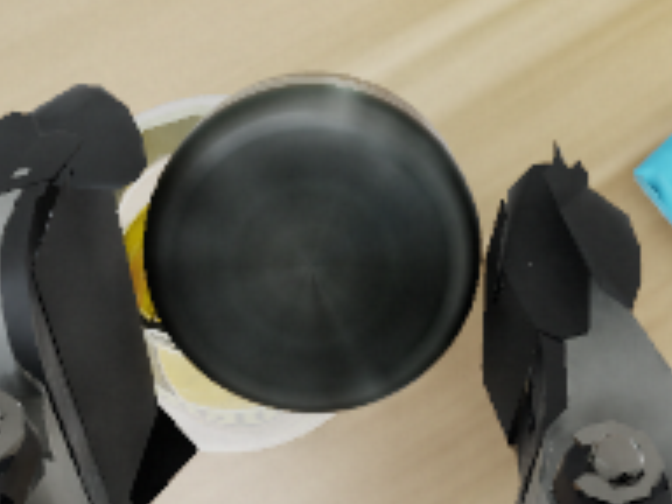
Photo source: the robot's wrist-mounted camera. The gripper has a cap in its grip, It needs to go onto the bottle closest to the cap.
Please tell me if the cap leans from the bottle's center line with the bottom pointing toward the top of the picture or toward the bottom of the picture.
Up
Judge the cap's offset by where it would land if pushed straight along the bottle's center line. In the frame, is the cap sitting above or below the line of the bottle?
Below
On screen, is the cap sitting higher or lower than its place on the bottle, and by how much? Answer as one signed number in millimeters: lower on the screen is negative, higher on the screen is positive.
-2.4 mm
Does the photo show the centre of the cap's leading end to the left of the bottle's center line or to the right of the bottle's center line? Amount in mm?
16.6 mm right
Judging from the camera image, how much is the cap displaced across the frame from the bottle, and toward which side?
16.6 mm toward the right
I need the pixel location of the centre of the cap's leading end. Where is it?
[314, 223]
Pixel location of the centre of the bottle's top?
[200, 220]
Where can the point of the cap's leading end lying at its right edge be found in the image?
[467, 226]
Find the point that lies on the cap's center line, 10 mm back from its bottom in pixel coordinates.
[312, 243]
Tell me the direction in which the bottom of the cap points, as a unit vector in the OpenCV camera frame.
[-0.01, -0.12, 0.99]
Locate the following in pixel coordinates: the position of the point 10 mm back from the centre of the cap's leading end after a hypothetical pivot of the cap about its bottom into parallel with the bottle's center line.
[316, 208]
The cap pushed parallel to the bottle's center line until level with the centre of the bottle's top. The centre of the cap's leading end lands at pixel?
[313, 238]
